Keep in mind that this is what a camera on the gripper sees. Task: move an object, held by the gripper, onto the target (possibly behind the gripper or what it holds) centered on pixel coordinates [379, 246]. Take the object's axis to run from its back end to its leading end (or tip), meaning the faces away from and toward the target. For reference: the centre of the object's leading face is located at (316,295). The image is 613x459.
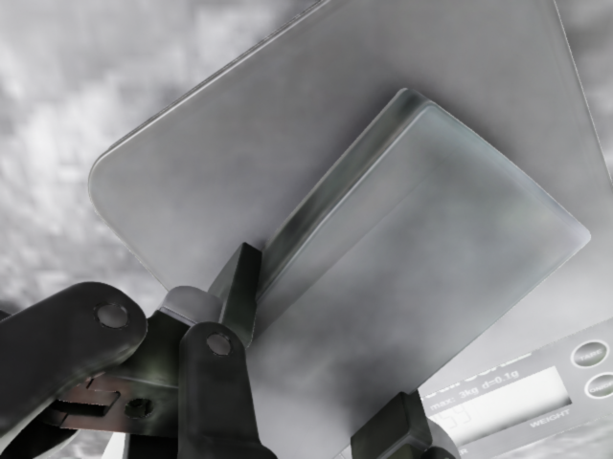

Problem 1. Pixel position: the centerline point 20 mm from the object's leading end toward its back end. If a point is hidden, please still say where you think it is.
(319,339)
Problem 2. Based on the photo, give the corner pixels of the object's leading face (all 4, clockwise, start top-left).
(396,75), (526,187), (265,438), (150,381)
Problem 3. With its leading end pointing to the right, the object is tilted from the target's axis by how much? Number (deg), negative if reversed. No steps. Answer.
-0.3
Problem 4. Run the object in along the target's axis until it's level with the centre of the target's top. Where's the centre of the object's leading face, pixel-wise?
(316,293)
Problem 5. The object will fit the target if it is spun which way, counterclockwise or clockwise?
clockwise
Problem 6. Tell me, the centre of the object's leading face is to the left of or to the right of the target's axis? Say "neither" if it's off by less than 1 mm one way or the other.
Left
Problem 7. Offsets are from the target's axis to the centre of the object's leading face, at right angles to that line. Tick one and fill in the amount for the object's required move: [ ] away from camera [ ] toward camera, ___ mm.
Toward camera, 12.7 mm
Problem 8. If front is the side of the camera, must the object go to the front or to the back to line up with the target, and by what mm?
To the front, 12.7 mm.
